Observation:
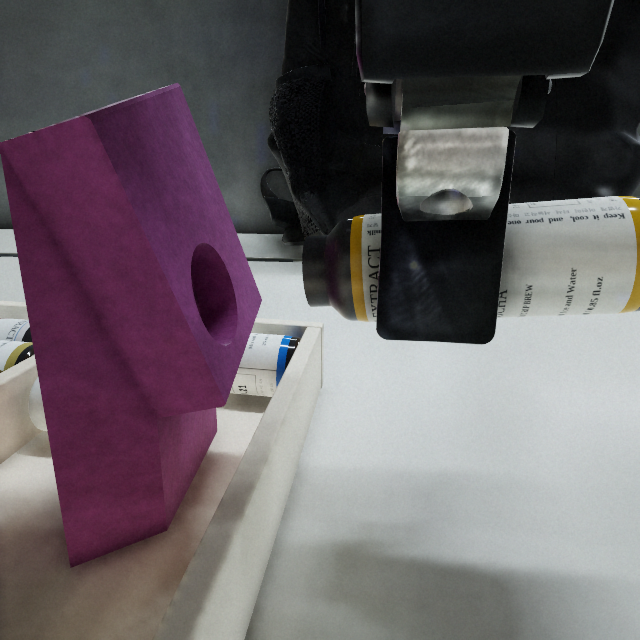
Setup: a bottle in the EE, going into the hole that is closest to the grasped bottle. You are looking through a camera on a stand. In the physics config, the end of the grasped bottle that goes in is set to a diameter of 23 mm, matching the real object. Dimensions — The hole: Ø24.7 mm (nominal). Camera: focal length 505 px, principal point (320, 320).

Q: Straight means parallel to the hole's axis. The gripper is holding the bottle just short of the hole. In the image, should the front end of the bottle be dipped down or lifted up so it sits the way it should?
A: down
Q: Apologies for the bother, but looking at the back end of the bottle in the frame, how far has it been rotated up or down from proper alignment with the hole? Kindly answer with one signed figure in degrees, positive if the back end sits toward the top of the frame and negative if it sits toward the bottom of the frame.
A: -9°
